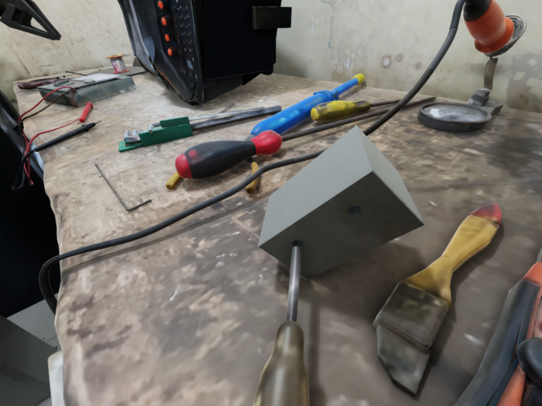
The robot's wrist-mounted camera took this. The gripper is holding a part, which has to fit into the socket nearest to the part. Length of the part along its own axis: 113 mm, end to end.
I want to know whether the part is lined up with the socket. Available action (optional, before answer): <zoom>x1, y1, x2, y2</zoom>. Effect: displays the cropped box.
<zoom>240, 200, 340, 300</zoom>
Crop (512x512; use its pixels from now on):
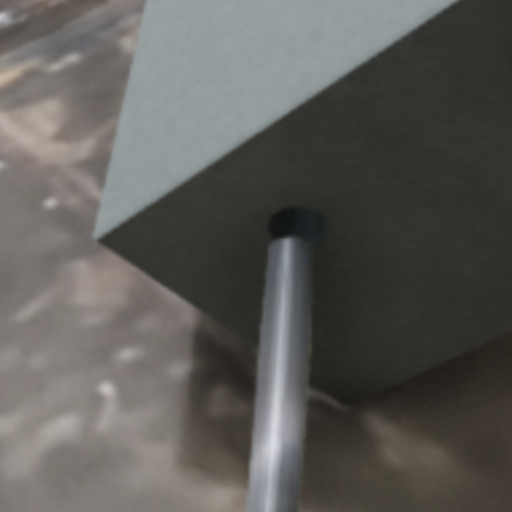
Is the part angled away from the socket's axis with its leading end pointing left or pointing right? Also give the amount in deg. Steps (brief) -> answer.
Leading end at (291, 243)
20 mm back along its center line: (280, 428)
If it were straight, that would be at (279, 419)
The difference has a component of 1.3 px right
At about 11.31 px/mm, that's 1.3 / 11.31 = 0.1 mm
Its rear end leans asin(0.1 / 20) = 0° that way
Final answer: 0°
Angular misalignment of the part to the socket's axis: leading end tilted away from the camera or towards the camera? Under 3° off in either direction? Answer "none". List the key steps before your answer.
If it were straight, the part would be seen about 50° from end-on
It's seen about 55° from end-on
Its rear end leans 55 - 50 = 5° away from the camera, so its leading end points towards the camera
Final answer: Towards
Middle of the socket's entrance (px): (299, 227)
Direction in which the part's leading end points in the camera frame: [0.12, -0.70, 0.71]
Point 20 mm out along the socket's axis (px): (288, 396)
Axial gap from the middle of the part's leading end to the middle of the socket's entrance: 2.7 mm
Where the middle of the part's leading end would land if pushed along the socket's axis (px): (292, 223)
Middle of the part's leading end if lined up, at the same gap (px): (297, 248)
